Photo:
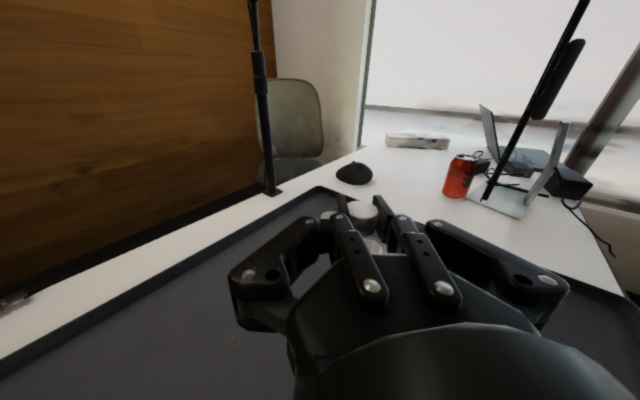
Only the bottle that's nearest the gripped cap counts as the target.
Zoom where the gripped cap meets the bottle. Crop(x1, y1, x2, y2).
crop(320, 170, 420, 270)
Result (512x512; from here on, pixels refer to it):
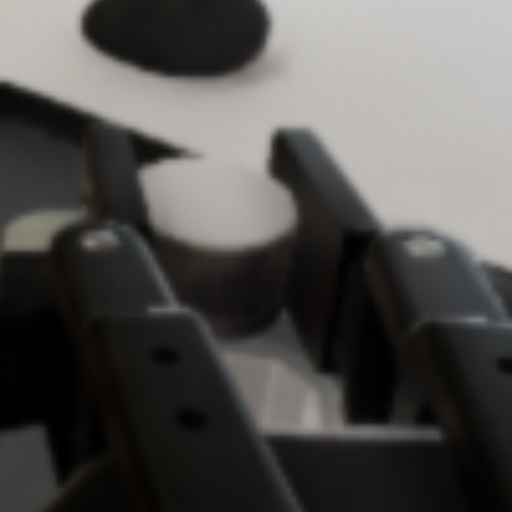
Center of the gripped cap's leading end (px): [198, 286]
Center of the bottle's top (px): [250, 400]
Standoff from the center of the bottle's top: 10 mm
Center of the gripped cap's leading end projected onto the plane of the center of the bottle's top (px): [191, 337]
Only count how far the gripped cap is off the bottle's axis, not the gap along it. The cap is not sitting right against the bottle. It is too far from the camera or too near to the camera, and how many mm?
Too far from the camera, by 12 mm.
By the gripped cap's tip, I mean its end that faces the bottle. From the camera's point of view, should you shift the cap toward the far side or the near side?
The near side
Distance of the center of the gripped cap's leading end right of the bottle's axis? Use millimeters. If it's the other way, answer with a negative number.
-10
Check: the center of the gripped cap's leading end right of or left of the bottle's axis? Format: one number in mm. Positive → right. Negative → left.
-10
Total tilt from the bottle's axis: 1°
